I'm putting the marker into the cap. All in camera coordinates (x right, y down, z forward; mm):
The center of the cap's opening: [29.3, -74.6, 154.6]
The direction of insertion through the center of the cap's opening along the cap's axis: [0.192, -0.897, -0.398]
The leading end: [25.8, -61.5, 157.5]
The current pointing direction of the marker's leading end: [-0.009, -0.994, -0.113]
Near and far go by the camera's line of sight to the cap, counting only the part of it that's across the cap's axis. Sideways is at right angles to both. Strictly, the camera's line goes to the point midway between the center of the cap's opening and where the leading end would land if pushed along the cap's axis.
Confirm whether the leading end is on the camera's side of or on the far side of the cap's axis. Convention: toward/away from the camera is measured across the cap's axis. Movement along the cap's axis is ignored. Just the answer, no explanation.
camera's side
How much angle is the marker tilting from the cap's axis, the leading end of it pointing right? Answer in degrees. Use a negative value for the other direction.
-14
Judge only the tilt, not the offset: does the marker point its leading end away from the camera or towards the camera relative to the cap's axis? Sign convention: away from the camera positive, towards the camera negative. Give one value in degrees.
+16
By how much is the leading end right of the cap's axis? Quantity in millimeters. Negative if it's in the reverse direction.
-1
